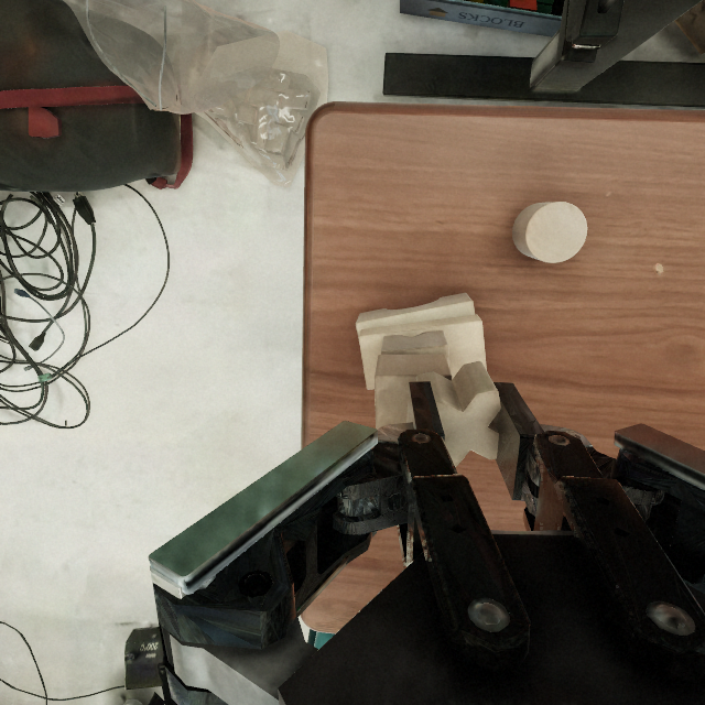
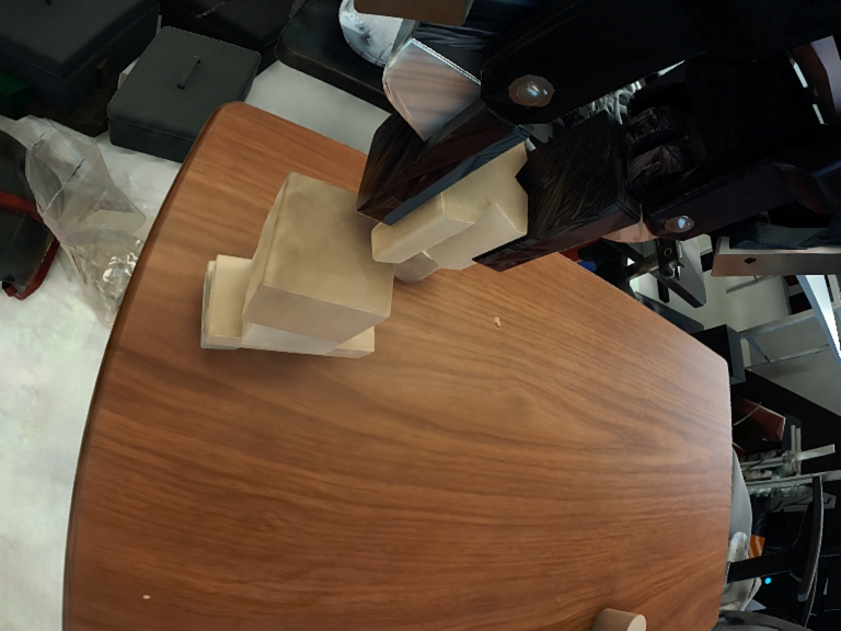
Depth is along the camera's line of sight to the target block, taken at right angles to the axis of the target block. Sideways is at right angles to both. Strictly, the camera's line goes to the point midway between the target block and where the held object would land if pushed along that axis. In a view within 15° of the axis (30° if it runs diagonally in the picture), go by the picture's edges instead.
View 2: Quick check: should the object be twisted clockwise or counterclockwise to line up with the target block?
clockwise
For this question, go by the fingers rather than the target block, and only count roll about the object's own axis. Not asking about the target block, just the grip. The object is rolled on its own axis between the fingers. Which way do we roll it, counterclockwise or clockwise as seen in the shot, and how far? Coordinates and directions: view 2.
Clockwise, 15°
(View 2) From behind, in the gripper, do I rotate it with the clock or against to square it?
with
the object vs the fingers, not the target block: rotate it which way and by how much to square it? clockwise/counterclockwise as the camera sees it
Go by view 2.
clockwise, 15°
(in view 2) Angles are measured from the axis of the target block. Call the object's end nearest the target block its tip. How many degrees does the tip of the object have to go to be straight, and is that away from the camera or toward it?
2°, toward the camera
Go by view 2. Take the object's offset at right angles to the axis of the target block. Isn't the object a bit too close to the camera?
No
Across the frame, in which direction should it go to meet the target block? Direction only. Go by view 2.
left
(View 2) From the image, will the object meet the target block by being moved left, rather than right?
Yes
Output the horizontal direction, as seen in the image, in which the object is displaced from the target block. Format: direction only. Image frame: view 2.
right
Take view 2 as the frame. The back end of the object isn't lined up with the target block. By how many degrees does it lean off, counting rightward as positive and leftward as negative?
+5°
